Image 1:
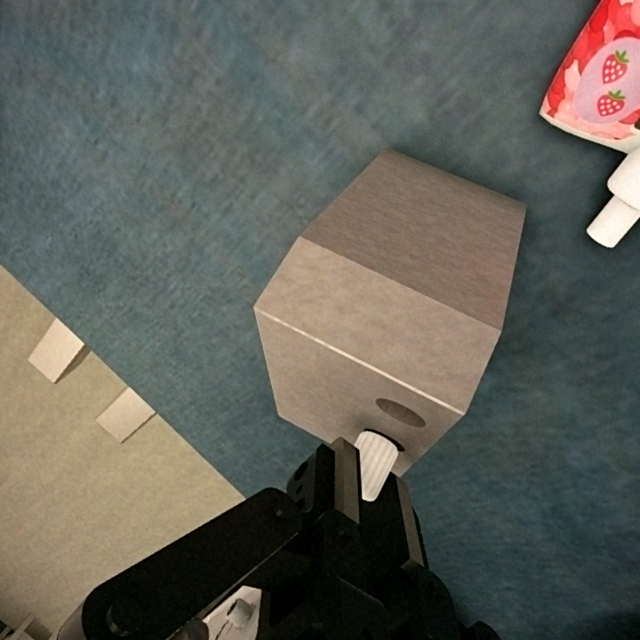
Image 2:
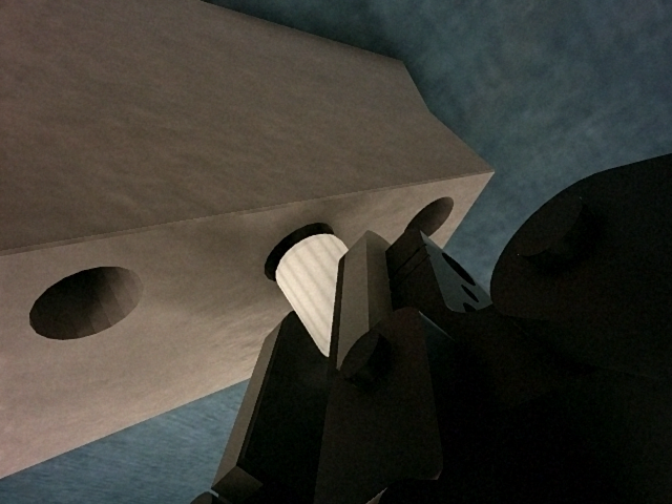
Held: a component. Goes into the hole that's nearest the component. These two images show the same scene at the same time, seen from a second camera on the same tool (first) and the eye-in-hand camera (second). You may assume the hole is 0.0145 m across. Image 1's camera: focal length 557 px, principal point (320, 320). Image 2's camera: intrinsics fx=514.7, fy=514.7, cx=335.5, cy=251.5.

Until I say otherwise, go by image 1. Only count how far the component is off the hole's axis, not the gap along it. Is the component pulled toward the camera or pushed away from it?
pushed
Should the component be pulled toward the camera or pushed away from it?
pulled
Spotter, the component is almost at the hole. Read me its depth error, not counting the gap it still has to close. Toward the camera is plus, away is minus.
-1.4 mm
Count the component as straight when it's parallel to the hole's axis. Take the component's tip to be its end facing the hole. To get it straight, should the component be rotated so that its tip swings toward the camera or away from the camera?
Toward the camera
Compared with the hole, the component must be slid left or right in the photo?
Right
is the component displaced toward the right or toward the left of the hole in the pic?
toward the left
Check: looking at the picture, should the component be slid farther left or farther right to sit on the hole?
Farther right
